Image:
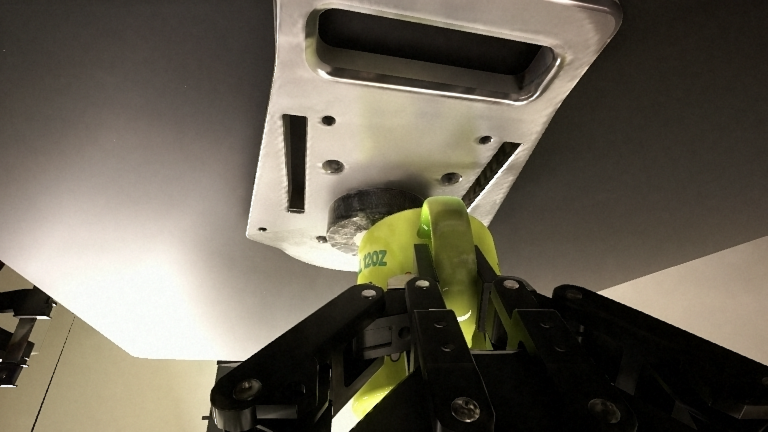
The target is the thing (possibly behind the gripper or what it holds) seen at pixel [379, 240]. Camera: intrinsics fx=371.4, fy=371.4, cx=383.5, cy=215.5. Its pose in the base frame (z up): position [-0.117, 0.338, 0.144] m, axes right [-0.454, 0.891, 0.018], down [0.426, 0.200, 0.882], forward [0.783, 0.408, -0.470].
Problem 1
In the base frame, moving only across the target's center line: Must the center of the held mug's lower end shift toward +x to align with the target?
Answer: Yes
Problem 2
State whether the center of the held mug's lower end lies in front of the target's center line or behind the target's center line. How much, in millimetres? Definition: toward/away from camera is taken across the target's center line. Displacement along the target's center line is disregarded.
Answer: In front, 4.6 mm
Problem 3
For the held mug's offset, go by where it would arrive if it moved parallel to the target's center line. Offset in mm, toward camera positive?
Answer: 4.6 mm
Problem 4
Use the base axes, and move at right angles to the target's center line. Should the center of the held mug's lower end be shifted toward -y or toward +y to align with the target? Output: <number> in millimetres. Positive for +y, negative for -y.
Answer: -23.1
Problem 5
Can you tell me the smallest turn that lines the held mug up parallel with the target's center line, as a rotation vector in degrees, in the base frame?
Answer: [-7, 12, 0]
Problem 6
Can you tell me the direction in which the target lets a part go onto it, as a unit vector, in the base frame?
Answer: [0.00, 0.00, -1.00]
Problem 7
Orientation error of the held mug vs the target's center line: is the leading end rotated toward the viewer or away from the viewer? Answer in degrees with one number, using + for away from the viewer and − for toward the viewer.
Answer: 14
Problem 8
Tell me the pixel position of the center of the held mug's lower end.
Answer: (425,252)
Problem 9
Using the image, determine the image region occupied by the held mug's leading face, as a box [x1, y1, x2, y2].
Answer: [358, 206, 492, 287]
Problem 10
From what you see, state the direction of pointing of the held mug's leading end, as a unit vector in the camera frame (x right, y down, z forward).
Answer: [0.00, -0.74, 0.67]
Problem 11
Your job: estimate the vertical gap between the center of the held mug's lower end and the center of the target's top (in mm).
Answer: 11.3 mm
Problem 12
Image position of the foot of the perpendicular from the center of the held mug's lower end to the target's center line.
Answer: (380,256)
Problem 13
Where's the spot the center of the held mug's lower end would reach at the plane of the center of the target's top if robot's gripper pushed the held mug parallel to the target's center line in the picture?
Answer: (423,236)
